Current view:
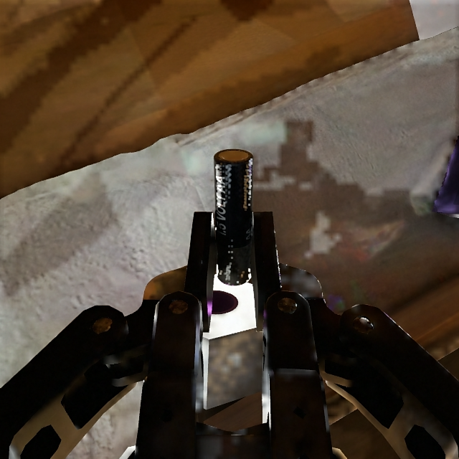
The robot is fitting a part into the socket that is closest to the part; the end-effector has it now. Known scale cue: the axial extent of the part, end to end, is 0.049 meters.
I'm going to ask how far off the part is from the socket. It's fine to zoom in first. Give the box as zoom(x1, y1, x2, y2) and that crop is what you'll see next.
zoom(130, 140, 330, 340)
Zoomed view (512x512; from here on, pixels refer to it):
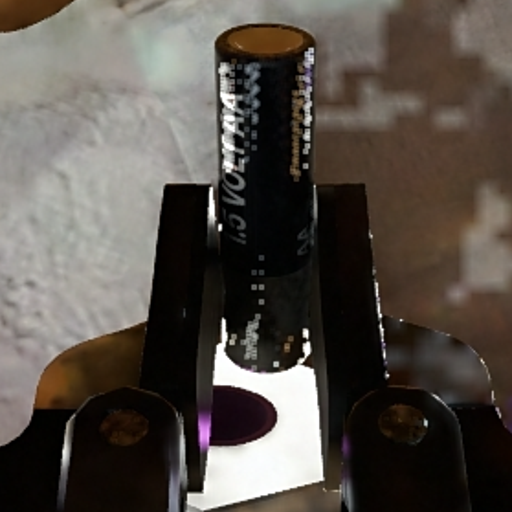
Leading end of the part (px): (266, 353)
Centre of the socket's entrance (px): (219, 413)
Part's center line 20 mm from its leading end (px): (270, 238)
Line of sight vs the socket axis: 61 deg
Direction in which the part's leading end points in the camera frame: [-0.02, 0.87, 0.50]
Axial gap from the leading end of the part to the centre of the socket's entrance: 11.7 mm
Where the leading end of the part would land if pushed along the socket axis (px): (262, 422)
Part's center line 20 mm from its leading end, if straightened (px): (274, 227)

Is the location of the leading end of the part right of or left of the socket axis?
Right

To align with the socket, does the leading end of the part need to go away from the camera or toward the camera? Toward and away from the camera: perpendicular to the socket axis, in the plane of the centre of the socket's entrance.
Away

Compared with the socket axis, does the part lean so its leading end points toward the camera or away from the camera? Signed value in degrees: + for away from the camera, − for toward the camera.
11

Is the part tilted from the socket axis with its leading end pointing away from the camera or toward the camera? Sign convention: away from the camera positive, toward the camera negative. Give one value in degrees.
11

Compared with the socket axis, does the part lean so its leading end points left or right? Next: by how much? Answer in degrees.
1 deg right
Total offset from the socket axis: 7.0 mm
